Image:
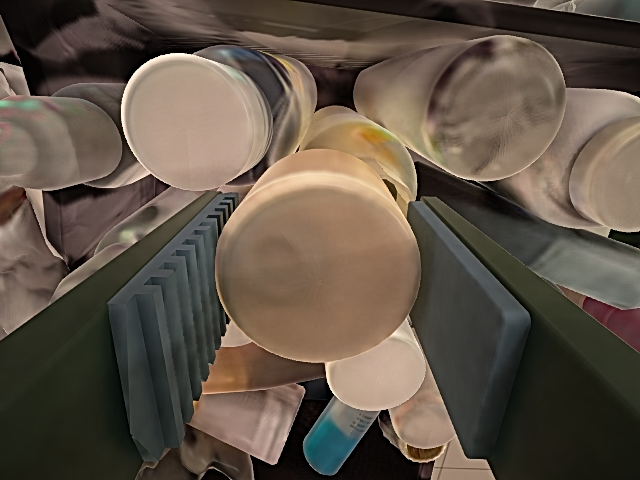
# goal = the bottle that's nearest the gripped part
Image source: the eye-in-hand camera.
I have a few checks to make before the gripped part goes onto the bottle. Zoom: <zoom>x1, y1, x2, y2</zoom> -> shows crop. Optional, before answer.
<zoom>140, 70, 490, 420</zoom>
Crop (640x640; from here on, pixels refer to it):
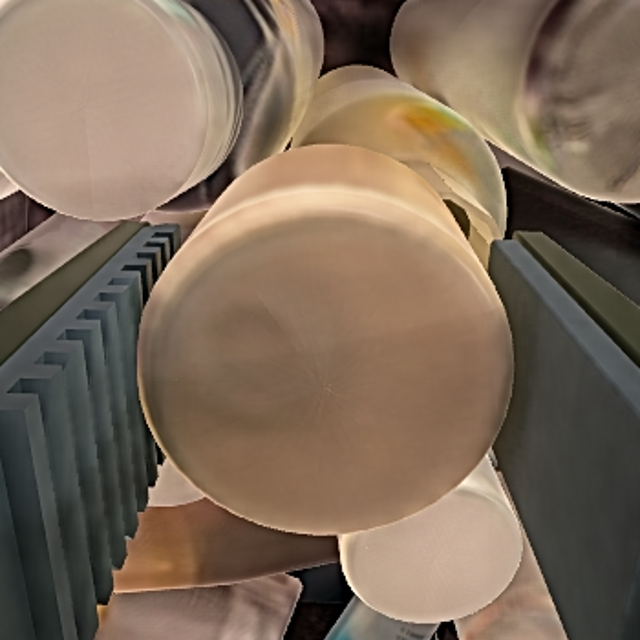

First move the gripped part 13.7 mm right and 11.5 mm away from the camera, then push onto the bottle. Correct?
Yes. It's already straight, so go ahead.

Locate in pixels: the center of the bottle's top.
[418, 282]

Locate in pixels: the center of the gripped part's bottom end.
[330, 282]

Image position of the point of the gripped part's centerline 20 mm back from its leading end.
[329, 338]

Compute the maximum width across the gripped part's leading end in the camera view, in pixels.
272

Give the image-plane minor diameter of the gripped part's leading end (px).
257

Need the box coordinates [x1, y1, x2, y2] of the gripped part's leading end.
[194, 143, 466, 401]

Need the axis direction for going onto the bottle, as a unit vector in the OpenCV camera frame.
[-0.01, -0.39, 0.92]

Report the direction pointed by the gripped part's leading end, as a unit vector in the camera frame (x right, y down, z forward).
[0.00, -0.37, 0.93]

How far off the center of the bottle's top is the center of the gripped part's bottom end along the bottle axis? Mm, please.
20.9 mm

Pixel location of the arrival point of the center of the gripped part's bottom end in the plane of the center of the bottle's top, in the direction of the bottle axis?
[328, 241]

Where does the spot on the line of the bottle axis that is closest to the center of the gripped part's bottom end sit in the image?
[437, 329]

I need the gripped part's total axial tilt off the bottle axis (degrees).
2
